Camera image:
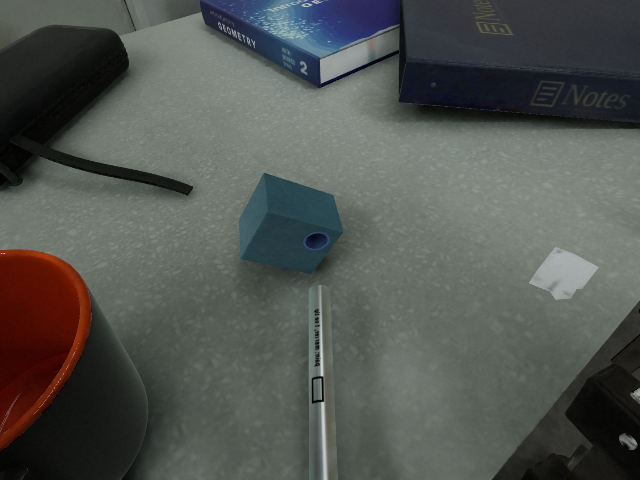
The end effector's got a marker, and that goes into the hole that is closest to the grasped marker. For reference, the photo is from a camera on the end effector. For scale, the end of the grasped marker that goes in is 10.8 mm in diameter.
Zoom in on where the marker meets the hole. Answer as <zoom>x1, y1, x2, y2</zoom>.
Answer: <zoom>210, 200, 390, 380</zoom>
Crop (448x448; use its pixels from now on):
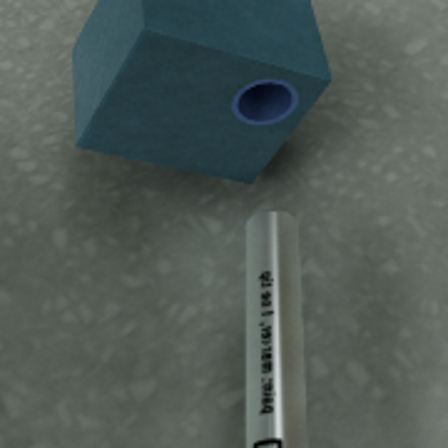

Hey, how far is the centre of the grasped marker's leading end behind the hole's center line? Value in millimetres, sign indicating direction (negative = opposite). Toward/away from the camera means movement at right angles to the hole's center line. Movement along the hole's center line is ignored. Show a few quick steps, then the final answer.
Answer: Leading end at (271, 222), hole at (265, 102)
Gap along the axis ≈ 33.0 mm
Pushed straight in, it lands at (248, 104)
Its miss has a component of 1.4 px toward the viewer
Scale that way ≈ 2.96 px/mm
Offset = 1.4 / 2.96 = 0.5 mm
Answer: -0.5

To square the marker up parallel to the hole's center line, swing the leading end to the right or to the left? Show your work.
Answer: Leading end at (271, 222)
30 mm back along its center line: (275, 356)
If it were straight, that would be at (297, 353)
The difference has a component of 22.5 px to the left
At about 5.43 px/mm, that's 22.5 / 5.43 = 4.1 mm
Its rear end leans asin(4.1 / 30) = 8° that way, so its leading end points to the right
Answer: Left

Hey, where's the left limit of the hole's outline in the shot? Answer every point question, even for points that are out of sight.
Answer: (237, 108)

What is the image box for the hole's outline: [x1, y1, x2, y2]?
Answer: [237, 83, 292, 121]

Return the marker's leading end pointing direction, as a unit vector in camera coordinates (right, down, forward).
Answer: [-0.02, -0.75, 0.67]

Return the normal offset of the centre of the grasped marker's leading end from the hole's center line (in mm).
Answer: 3.7
